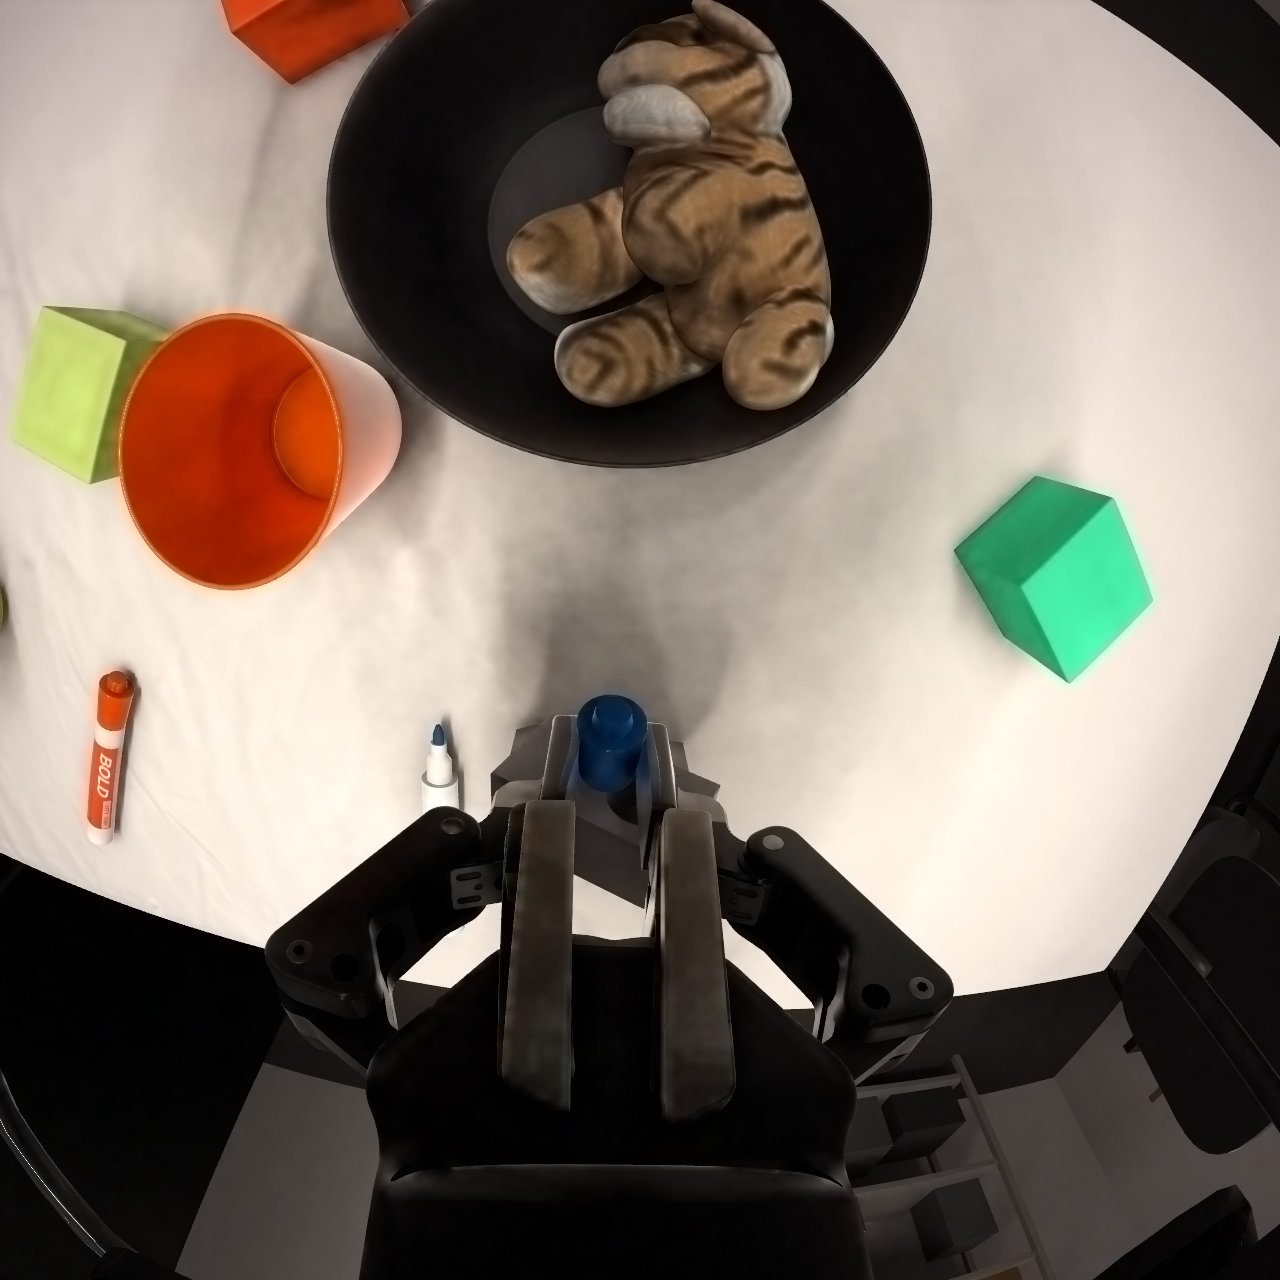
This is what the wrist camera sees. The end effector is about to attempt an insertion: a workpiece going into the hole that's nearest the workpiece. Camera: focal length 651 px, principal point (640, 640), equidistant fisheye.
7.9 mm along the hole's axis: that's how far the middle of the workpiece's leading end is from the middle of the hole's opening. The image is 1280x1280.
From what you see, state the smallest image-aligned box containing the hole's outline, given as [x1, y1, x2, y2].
[605, 769, 683, 826]
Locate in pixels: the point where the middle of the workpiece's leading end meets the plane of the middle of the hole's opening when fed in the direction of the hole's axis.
(604, 787)
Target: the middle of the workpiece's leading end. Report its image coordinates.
(606, 768)
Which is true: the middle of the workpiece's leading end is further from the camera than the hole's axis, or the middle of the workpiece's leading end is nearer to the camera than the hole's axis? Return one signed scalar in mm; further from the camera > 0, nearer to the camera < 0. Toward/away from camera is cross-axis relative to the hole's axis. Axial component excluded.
+1.1
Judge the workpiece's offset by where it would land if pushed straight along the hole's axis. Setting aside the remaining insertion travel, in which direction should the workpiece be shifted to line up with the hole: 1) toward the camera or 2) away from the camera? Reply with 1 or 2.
1
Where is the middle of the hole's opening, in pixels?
(644, 796)
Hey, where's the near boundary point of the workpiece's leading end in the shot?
(602, 792)
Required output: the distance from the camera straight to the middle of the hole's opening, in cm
19.7 cm
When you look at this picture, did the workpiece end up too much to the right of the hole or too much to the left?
left
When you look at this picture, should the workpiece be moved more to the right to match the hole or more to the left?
right
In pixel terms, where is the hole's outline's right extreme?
(683, 802)
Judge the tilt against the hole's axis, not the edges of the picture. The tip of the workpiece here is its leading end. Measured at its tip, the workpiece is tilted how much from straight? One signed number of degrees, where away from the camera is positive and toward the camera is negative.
+14°
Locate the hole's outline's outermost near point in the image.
(640, 825)
